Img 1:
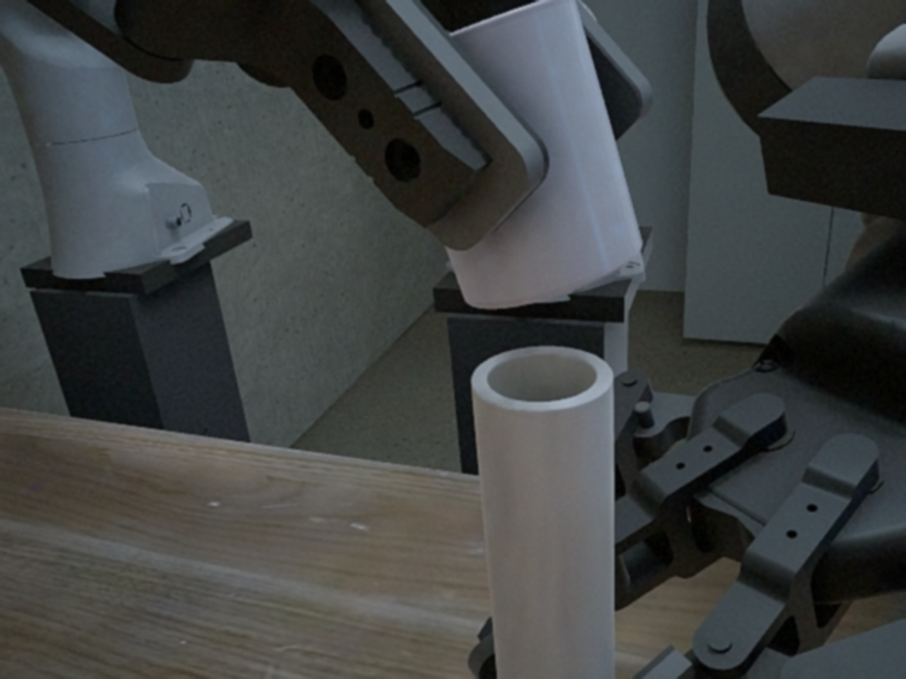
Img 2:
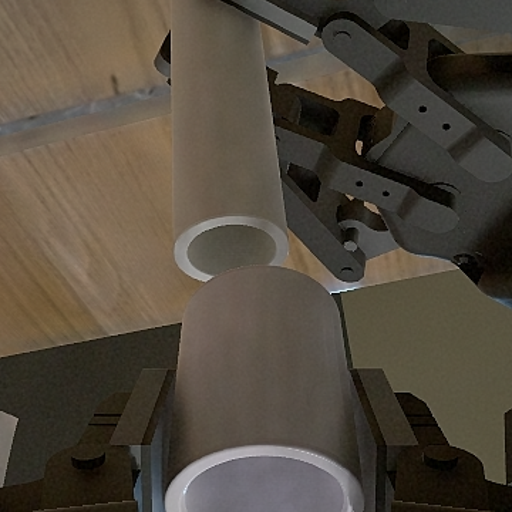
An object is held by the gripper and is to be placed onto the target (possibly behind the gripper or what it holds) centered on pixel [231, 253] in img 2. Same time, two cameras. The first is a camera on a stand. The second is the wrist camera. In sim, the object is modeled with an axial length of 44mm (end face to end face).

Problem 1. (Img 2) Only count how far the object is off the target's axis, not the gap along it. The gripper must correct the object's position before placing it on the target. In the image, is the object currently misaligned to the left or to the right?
To the right
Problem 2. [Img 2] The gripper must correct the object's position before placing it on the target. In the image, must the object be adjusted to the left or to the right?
To the left
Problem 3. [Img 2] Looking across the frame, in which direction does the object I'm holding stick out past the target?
To the right.
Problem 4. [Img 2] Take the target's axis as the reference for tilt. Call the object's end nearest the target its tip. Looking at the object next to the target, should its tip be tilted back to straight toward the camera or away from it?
Its tip should be tilted back toward the camera.
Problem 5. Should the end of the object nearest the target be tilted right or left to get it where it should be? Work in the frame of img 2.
left
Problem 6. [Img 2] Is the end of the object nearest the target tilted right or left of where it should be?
right
